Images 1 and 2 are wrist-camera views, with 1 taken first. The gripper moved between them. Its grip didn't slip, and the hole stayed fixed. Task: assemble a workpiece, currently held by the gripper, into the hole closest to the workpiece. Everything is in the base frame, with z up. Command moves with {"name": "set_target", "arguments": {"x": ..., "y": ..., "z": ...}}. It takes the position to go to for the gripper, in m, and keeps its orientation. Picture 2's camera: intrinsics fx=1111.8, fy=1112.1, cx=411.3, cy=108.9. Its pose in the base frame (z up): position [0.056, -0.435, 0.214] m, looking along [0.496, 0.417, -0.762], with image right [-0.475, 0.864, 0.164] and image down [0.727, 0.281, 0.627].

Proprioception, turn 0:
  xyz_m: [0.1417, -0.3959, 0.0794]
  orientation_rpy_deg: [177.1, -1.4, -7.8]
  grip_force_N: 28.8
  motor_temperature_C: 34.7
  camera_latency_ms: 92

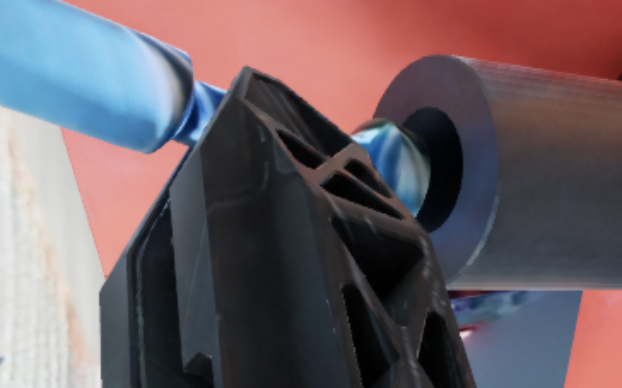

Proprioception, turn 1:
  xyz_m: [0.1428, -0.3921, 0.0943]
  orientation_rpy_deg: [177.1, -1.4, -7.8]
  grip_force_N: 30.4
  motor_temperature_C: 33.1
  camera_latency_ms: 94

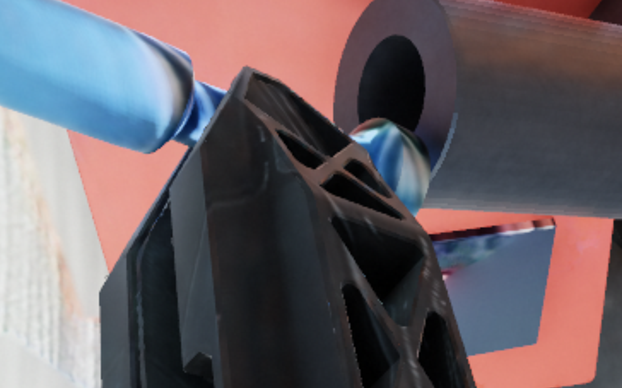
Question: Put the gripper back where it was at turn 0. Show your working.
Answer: Now at [0.1428, -0.3921, 0.0943]
Move by [-0.0011, -0.0038, -0.0149]
x: 0.1428 - 0.0011 = 0.1417
y: -0.3921 - 0.0038 = -0.3959
z: 0.0943 - 0.0149 = 0.0794
Final answer: {"name": "set_target", "arguments": {"x": 0.1417, "y": -0.3959, "z": 0.0794}}
